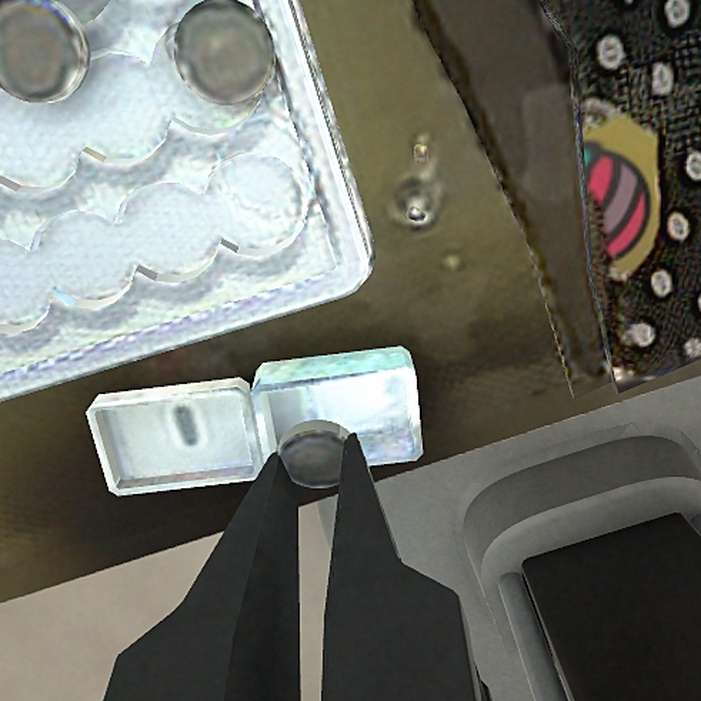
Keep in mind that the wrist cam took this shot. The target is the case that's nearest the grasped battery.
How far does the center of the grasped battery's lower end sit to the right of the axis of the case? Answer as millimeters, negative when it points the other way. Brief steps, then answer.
Leading end at (318, 445), case at (338, 423)
Gap along the axis ≈ 13.1 mm
Pushed straight in, it lands at (319, 402)
Its miss has a component of 19.2 px left
Scale that way ≈ 5.99 px/mm
Offset = 19.2 / 5.99 = 3.2 mm
Answer: -3.2
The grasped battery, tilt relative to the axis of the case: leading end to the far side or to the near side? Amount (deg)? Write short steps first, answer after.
If it were straight, the grasped battery would be seen about 32° from end-on
It's seen about 44° from end-on
Its tail end leans 44 - 32 = 12° to the far side, so its leading end points to the near side
Answer: 12 degrees to the near side
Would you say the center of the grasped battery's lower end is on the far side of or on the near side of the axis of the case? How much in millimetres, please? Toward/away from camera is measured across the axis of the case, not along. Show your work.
Leading end at (318, 445), case at (338, 423)
Gap along the axis ≈ 13.1 mm
Pushed straight in, it lands at (319, 402)
Its miss has a component of 21.2 px to the near side
Scale that way ≈ 5.28 px/mm
Offset = 21.2 / 5.28 = 4.0 mm
Answer: 4.0 mm to the near side
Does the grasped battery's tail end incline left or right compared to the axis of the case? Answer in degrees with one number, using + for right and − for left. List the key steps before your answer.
Leading end at (318, 445)
10 mm back along its center line: (316, 499)
If it were straight, that would be at (316, 487)
The difference has a component of 0.4 px left
At about 7.56 px/mm, that's 0.4 / 7.56 = 0.1 mm
Its tail end leans asin(0.1 / 10) = 1° that way, so its leading end points right
Answer: -1
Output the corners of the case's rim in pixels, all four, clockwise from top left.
(258, 391), (407, 373), (415, 454), (273, 470)
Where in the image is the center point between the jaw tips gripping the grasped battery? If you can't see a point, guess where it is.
(321, 446)
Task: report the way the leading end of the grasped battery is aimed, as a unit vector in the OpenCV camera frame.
[-0.01, -0.52, 0.85]
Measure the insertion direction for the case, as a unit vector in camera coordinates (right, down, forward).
[-0.02, -0.34, 0.94]
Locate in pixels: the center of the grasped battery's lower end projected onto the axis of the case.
(339, 469)
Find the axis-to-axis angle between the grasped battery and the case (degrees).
12
